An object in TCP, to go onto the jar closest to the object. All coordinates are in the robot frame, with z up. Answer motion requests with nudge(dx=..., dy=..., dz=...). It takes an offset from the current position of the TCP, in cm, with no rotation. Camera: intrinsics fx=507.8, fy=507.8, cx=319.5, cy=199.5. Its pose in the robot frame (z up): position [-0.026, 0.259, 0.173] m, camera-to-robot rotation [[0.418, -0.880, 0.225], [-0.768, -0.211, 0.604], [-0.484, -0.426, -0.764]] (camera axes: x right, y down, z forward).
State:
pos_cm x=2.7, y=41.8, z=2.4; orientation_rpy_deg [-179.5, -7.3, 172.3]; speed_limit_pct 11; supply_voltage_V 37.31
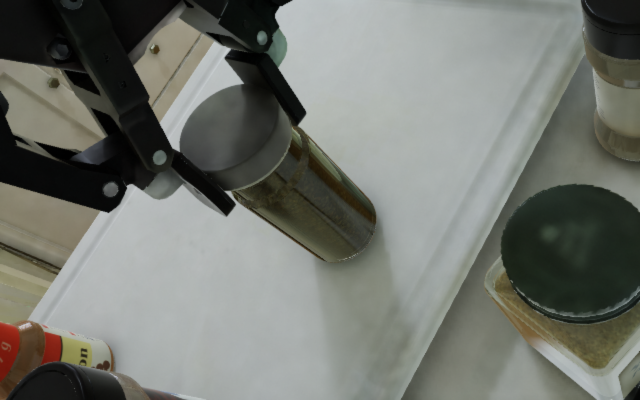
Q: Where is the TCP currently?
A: x=2.7, y=41.8, z=2.4
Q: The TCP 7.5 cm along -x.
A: nudge(dx=-7.5, dy=0.0, dz=0.0)
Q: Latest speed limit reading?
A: 11%
